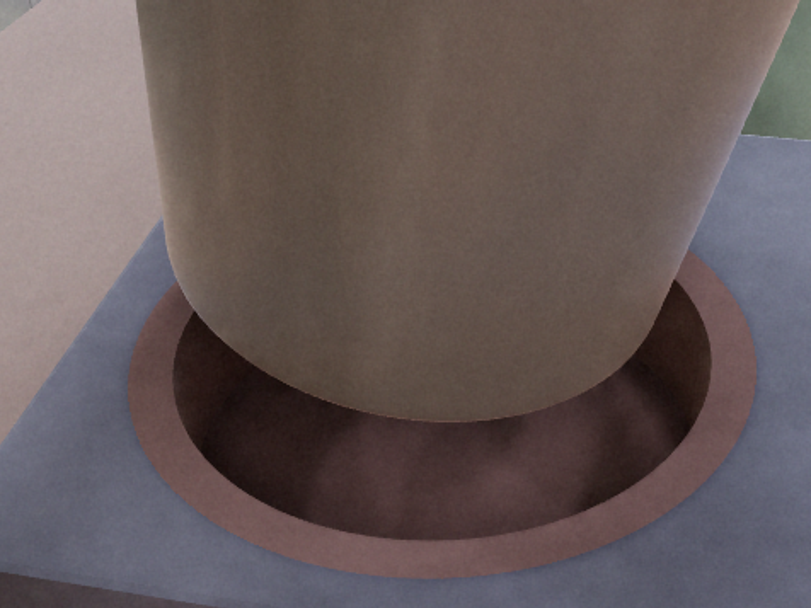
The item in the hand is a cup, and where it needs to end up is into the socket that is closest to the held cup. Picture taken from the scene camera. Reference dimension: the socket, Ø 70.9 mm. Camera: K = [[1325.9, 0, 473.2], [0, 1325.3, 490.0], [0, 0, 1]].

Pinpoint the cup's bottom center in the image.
[418, 249]
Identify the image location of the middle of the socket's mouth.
[441, 346]
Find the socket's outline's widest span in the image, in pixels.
537 px
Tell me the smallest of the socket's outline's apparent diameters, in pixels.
338 px
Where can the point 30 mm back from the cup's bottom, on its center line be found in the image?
[448, 52]
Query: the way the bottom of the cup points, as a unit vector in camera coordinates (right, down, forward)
[-0.15, 0.64, 0.75]
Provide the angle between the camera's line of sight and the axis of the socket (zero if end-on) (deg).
52°
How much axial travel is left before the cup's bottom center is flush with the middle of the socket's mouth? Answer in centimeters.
0.74 cm
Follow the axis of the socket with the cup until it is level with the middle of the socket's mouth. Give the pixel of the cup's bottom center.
[421, 294]
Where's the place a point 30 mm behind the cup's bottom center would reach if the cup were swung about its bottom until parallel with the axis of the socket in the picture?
[405, 38]
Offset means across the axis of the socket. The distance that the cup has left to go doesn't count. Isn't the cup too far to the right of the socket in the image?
No
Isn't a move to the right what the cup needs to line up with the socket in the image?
Yes
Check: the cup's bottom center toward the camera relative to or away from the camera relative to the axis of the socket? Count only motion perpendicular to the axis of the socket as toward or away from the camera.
Away
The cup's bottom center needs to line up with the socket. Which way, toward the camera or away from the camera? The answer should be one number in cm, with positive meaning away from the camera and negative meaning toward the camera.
-1.19
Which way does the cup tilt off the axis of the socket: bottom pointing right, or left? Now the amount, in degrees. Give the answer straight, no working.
Left, 10°
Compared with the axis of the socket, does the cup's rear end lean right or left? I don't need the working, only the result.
Right
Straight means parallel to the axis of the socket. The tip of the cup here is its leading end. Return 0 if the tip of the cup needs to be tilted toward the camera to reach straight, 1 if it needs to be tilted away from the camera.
0
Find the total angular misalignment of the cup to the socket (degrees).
11°
